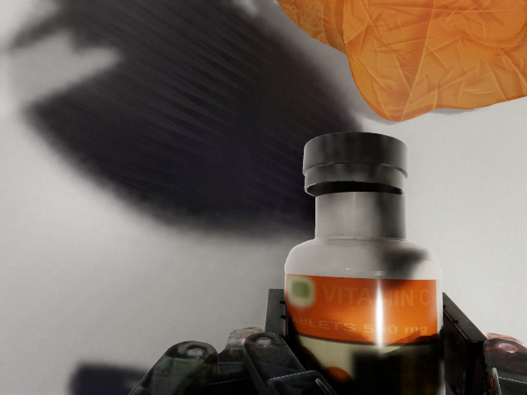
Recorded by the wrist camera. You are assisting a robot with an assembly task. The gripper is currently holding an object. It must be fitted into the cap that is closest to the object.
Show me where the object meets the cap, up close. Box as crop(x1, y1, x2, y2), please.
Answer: crop(247, 115, 527, 395)
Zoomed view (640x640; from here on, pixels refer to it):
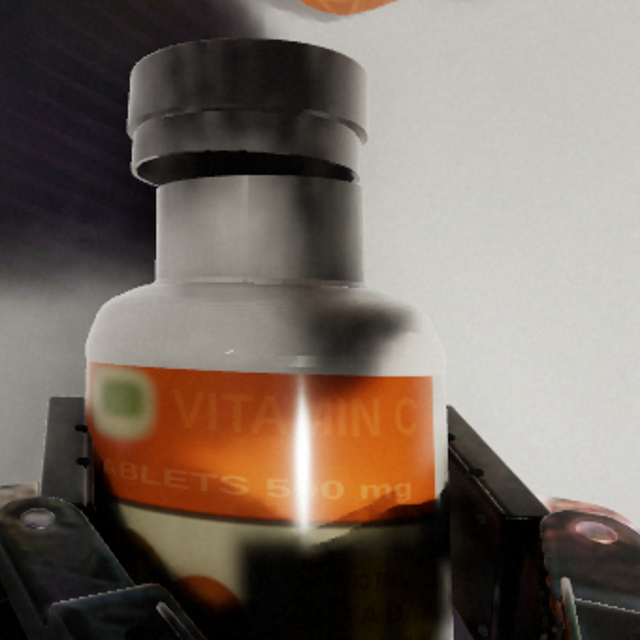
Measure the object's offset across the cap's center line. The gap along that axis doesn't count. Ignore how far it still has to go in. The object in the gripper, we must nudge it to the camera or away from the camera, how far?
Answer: Away from the camera, 2.8 mm.
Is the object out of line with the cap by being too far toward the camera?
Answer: Yes
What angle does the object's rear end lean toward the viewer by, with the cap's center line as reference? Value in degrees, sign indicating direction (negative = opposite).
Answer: -4
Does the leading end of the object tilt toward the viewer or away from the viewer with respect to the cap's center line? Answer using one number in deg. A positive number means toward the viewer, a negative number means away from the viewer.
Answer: 4
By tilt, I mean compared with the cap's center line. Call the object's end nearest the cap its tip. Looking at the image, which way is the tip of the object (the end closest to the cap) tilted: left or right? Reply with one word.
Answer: left
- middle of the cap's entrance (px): [242, 176]
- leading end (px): [257, 190]
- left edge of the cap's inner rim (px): [135, 172]
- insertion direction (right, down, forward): [0.09, -0.98, 0.19]
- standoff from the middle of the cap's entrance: 2.9 mm
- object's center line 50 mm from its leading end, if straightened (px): [243, 510]
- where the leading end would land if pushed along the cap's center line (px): [258, 173]
